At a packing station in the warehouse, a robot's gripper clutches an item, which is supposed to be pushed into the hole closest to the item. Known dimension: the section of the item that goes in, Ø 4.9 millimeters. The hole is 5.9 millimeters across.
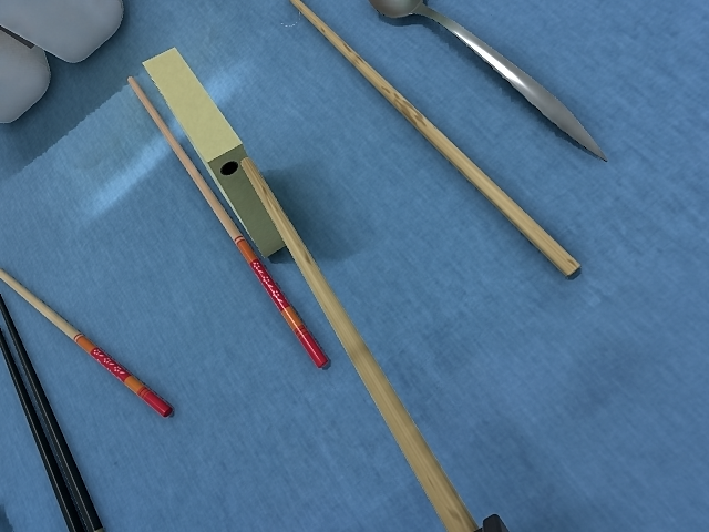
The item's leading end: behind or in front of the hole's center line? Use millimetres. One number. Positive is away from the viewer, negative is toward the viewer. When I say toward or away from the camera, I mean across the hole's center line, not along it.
-9.0
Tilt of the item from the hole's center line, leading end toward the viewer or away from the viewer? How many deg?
away, 1.5 degrees
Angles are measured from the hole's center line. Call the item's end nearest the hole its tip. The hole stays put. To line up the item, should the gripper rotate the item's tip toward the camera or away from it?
Rotate the tip 1.5° toward the camera.
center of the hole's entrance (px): [229, 168]
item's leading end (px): [245, 160]
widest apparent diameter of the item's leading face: 12 px
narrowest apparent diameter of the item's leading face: 8 px
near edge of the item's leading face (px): [243, 157]
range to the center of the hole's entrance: 16.4 cm
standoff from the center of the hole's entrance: 7.8 mm
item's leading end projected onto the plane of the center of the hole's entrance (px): [234, 145]
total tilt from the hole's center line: 3.9 degrees
